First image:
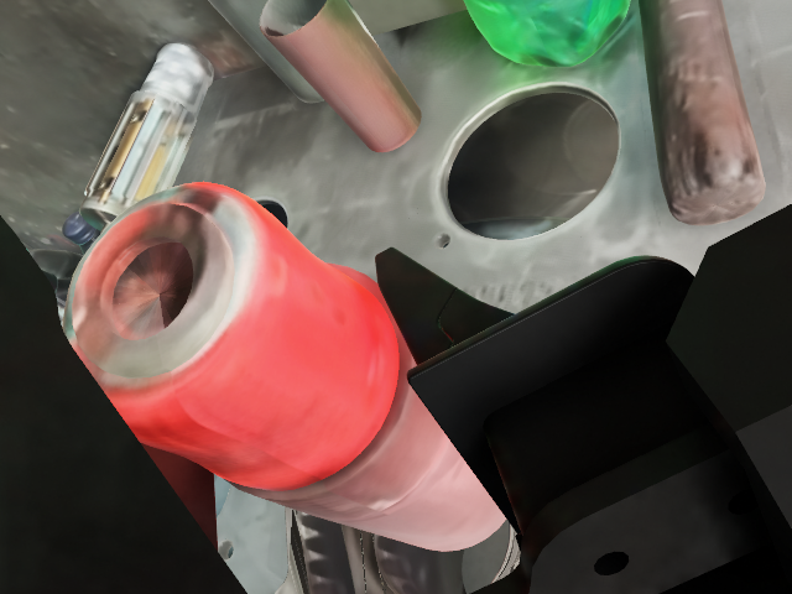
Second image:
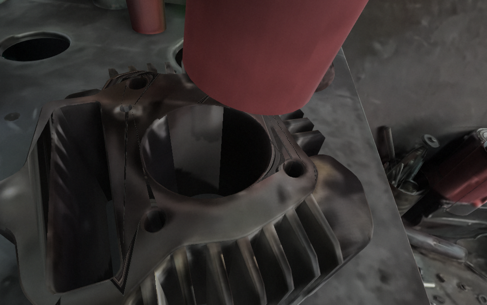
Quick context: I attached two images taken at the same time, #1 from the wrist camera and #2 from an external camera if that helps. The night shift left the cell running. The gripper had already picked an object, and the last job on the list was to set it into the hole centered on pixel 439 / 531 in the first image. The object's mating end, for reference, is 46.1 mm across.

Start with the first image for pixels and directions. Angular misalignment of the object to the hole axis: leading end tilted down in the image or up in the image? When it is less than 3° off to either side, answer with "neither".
neither
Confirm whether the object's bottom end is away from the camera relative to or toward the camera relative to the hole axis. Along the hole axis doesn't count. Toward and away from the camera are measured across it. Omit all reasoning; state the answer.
Toward
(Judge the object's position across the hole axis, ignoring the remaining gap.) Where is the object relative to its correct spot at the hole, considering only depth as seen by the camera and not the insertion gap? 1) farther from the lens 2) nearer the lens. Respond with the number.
2
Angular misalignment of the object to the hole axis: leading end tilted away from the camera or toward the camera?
Away
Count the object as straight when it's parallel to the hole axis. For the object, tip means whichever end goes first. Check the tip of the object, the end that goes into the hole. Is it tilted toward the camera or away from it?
Away from it
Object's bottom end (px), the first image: (445, 470)
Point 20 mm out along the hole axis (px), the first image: (411, 518)
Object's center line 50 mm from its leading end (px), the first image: (384, 430)
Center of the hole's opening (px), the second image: (208, 143)
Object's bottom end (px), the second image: (251, 66)
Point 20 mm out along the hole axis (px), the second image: (208, 100)
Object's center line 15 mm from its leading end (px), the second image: (264, 24)
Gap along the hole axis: 26.0 mm
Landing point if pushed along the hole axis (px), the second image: (243, 123)
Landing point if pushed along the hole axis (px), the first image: (479, 491)
